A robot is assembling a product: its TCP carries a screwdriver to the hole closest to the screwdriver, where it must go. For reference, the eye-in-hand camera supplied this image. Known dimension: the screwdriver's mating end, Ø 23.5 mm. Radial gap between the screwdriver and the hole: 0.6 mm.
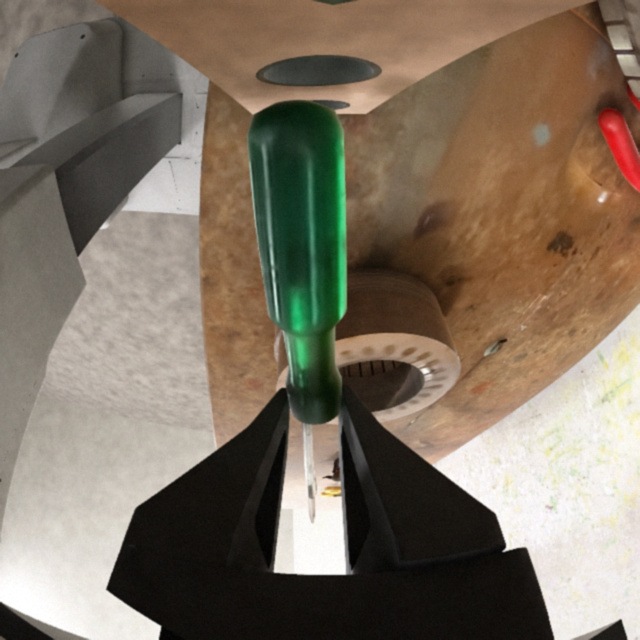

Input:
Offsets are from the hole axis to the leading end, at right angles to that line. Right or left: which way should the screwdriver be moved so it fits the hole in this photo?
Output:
right

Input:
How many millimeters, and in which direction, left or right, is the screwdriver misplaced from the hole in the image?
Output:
6.3 mm, left

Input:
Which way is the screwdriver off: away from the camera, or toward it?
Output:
away
